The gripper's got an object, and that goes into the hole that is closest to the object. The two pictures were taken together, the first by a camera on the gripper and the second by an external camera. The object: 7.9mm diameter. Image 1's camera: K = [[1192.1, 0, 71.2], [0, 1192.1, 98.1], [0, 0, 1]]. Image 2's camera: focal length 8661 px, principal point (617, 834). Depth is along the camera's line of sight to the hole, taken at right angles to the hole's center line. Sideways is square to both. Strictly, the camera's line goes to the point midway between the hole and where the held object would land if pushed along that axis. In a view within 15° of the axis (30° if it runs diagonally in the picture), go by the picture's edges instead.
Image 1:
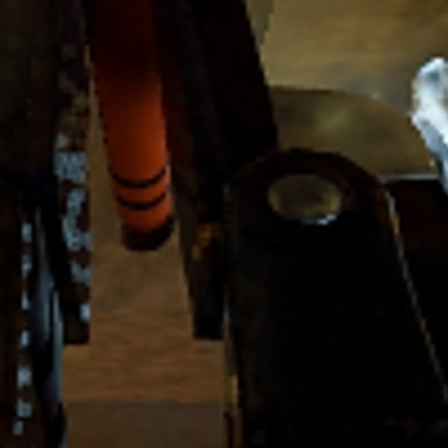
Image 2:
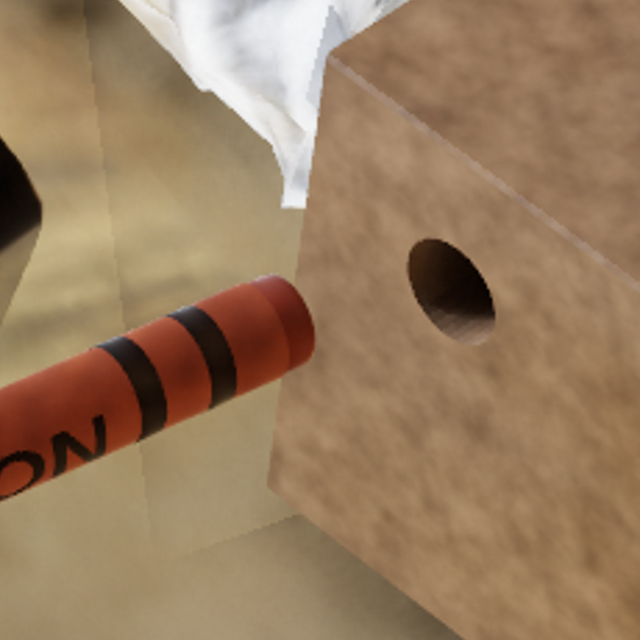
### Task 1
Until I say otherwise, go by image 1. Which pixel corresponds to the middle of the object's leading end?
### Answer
(143, 208)
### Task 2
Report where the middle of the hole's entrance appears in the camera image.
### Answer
(144, 224)
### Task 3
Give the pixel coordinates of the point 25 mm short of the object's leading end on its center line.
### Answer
(133, 123)
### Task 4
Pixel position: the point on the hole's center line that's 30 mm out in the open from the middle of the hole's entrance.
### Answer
(92, 134)
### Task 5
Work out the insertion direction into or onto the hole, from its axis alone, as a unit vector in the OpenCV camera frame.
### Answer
[0.28, 0.49, 0.83]
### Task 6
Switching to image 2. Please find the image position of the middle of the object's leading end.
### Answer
(290, 317)
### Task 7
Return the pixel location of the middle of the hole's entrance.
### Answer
(451, 291)
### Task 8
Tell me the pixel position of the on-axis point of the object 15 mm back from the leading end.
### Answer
(130, 387)
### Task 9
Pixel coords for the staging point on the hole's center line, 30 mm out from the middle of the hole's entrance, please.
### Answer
(182, 471)
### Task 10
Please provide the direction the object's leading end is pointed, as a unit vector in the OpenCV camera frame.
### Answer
[0.79, -0.39, 0.47]
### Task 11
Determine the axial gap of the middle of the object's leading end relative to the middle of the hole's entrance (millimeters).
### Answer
15
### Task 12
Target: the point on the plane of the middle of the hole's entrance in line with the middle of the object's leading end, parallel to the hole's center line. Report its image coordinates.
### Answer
(423, 229)
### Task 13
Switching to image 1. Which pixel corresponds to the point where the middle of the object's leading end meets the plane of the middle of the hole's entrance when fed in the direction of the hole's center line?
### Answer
(166, 248)
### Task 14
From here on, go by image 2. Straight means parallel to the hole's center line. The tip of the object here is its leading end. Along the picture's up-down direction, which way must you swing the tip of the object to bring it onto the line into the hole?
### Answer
Upward
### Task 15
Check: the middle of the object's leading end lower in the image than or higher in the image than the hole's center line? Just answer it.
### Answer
higher
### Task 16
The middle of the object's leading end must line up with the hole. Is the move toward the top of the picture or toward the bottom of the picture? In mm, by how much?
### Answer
5 mm down
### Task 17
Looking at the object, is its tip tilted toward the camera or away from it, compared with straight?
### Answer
toward
